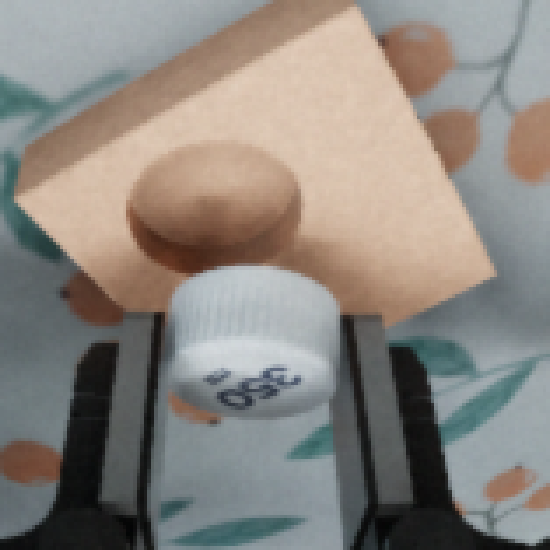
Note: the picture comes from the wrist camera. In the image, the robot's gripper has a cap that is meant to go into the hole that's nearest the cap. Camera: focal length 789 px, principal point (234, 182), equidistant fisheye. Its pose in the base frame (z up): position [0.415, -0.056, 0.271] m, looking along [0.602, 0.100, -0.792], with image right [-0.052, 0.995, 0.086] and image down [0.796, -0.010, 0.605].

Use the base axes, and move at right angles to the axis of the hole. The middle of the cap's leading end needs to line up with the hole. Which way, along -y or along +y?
-y
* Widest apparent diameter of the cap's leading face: 170 px
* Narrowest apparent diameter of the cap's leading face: 88 px
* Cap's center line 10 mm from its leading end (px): (251, 363)
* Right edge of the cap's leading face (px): (339, 313)

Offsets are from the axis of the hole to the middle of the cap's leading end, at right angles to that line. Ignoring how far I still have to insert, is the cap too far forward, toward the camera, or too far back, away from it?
It's too far back.

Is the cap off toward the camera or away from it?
away
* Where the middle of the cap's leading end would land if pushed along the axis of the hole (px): (245, 251)

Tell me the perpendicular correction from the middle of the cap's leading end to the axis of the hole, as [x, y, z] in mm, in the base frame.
[-9.5, -6.1, 0.0]

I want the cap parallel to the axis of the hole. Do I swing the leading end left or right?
Left
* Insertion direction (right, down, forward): [-0.09, -0.60, 0.79]

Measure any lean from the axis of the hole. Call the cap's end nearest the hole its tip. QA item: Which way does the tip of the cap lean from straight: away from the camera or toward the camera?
The tip leans 11.1° toward the camera.
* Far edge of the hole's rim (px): (224, 276)

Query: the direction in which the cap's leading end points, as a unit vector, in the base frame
[-0.21, 0.14, -0.97]
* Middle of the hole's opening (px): (215, 213)
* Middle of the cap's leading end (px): (254, 312)

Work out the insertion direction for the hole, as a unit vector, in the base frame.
[0.00, 0.00, -1.00]
